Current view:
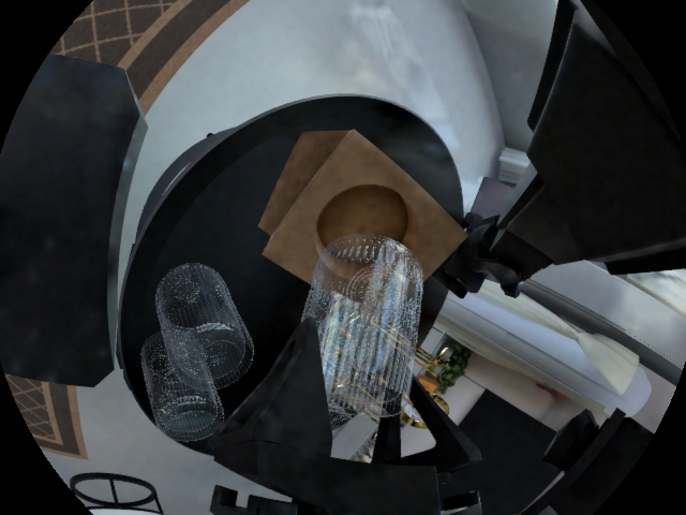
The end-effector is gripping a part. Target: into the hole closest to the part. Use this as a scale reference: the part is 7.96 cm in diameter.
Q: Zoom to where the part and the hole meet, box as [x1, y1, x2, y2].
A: [270, 130, 630, 490]
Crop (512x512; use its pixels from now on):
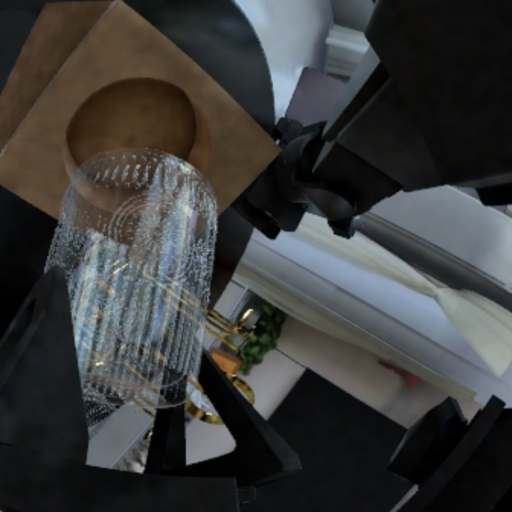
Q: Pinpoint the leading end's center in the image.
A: (141, 205)
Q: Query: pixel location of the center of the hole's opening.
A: (139, 152)
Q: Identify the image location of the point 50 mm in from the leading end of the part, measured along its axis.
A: (125, 288)
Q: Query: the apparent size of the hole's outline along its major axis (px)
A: 149 px
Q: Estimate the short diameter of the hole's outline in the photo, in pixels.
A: 136 px
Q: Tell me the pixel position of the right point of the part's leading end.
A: (216, 201)
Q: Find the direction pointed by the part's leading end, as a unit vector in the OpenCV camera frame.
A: [0.21, -0.69, 0.70]
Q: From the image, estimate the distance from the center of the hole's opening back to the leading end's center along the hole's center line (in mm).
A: 14 mm
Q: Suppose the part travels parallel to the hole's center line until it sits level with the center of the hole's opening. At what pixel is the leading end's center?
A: (137, 191)
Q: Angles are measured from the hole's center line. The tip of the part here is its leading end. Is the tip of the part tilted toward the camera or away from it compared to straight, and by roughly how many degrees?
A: Toward the camera, 12°
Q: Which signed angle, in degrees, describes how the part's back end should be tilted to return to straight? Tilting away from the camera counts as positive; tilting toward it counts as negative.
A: -12°
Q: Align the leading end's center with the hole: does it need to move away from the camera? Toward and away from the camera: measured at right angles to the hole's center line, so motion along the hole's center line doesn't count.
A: No
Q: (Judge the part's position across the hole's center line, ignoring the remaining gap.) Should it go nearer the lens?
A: Yes
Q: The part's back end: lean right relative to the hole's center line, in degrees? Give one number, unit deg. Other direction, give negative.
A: -19
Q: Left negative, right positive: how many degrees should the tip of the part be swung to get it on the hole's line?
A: -19°
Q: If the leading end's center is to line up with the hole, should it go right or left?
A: Right
